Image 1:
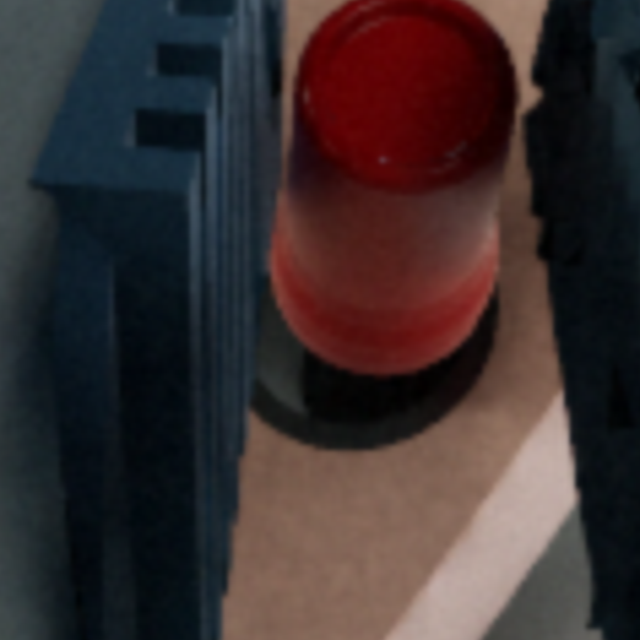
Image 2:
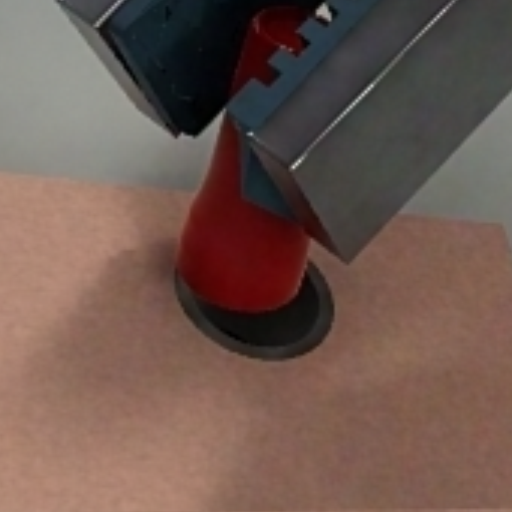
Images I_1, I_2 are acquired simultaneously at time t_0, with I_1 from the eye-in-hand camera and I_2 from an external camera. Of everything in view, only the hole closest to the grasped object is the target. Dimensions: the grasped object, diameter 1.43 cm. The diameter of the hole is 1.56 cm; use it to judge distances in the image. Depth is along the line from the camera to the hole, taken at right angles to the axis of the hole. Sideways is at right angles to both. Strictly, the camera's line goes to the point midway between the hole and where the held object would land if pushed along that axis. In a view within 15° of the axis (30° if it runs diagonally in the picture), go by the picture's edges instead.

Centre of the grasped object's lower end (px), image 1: (381, 270)
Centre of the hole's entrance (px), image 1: (354, 311)
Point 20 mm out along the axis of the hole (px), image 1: (283, 207)
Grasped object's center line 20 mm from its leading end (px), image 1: (395, 171)
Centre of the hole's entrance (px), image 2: (256, 292)
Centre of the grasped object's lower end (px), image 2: (238, 271)
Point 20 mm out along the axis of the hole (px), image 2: (315, 182)
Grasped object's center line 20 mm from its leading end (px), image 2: (275, 129)
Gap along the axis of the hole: 2.7 mm
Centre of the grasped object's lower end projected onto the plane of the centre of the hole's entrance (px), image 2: (231, 285)
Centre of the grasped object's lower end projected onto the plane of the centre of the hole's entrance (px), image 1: (388, 283)
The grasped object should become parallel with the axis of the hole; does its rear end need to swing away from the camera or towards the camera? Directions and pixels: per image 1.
Away
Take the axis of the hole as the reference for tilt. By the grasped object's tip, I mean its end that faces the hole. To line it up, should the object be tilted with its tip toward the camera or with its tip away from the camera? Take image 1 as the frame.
Tilt it 9° with its tip toward the camera.
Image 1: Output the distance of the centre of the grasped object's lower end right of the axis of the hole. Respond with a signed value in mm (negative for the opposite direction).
2.9
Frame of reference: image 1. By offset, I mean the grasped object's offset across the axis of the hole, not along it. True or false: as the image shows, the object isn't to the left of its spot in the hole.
True
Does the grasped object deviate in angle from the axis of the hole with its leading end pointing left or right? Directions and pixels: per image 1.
Left
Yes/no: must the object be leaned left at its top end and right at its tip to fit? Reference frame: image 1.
yes
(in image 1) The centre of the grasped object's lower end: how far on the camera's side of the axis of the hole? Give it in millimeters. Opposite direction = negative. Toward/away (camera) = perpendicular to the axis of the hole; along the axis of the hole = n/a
-0.5
